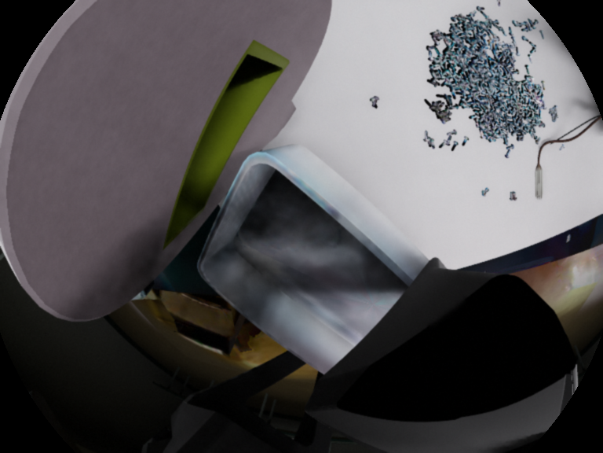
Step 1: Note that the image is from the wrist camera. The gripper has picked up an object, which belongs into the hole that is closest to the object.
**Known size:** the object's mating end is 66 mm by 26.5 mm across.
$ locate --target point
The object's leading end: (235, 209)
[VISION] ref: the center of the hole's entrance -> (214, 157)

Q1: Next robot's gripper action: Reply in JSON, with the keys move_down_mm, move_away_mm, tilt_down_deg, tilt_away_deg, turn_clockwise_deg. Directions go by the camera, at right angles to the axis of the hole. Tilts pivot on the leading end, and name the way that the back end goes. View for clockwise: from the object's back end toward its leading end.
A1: {"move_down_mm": -10.1, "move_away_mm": -17.2, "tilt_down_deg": -5, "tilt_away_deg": 10, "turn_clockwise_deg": 0}
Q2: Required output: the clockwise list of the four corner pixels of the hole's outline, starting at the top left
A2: (247, 53), (283, 68), (203, 207), (165, 243)
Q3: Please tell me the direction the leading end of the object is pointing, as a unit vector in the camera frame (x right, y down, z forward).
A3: [-0.76, -0.65, 0.00]
